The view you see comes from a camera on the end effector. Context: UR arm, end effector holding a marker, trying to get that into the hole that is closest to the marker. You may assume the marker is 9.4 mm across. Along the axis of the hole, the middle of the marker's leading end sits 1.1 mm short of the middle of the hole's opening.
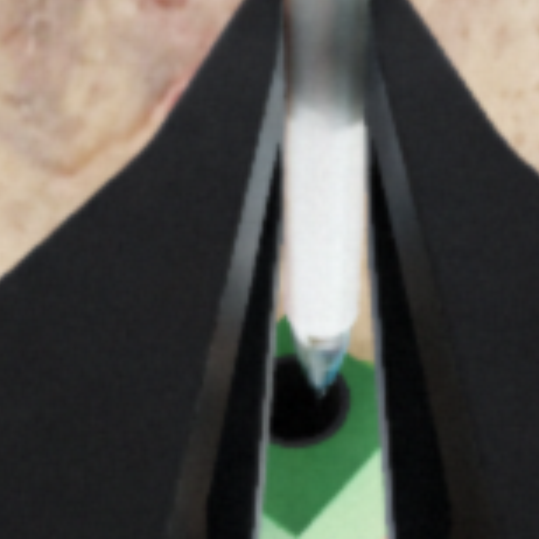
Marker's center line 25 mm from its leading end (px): (321, 307)
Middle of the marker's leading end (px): (319, 398)
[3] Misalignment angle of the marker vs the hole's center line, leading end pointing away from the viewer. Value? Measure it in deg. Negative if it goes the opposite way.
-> -3
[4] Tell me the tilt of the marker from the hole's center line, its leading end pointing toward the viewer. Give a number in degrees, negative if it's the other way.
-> 3
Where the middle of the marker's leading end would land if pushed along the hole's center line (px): (319, 401)
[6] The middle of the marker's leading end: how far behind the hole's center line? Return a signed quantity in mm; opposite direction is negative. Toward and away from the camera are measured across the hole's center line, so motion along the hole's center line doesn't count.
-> 0
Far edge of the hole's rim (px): (294, 361)
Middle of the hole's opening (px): (295, 400)
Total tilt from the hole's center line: 3°
